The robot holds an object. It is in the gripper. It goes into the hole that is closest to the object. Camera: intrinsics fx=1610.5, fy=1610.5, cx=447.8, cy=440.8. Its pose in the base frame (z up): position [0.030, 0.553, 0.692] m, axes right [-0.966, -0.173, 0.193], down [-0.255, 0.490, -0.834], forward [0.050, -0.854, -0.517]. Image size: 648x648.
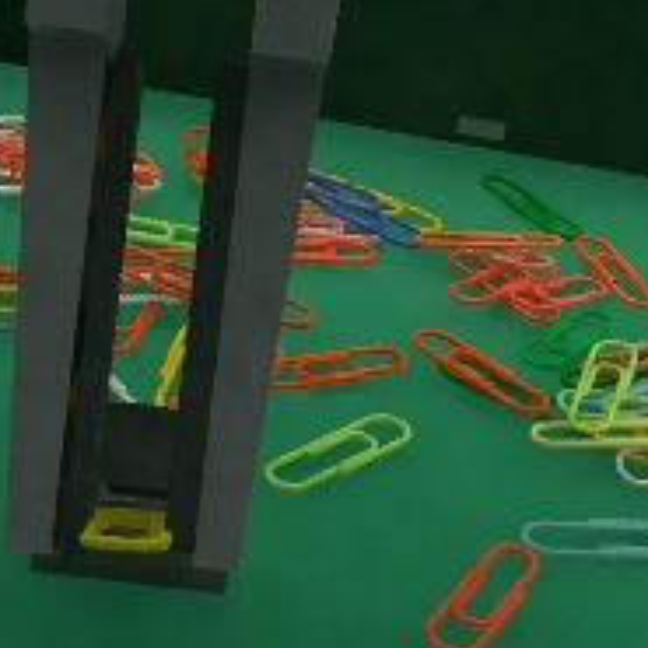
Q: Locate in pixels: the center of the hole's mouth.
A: (144, 495)
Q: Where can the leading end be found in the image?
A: (136, 514)
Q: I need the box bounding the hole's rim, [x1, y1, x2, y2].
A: [98, 482, 189, 509]
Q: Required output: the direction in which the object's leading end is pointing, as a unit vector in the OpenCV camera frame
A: [-0.14, -0.03, 0.99]
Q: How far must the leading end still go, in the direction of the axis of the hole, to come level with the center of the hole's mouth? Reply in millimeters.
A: Hard to tell when looking along the axis: about 0 to 8 mm. A side view would settle it.
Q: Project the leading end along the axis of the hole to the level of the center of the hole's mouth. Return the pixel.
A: (137, 513)
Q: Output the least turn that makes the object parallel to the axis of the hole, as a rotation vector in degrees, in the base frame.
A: [1, 0, 0]
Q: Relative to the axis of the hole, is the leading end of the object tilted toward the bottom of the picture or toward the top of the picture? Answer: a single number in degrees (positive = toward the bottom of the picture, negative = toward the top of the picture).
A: -1
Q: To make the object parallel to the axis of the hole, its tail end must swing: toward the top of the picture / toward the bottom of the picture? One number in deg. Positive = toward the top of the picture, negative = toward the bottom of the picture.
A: 1
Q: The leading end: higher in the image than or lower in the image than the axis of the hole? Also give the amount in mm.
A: Lower, 1.9 mm
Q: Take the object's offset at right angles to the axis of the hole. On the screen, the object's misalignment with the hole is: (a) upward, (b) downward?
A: (b) downward
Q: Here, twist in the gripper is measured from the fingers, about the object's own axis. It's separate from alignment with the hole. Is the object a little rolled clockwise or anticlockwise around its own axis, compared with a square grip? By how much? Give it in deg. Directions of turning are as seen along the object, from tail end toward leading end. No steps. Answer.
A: Anticlockwise, 2°
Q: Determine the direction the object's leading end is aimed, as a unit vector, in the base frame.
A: [0.20, -0.84, -0.51]
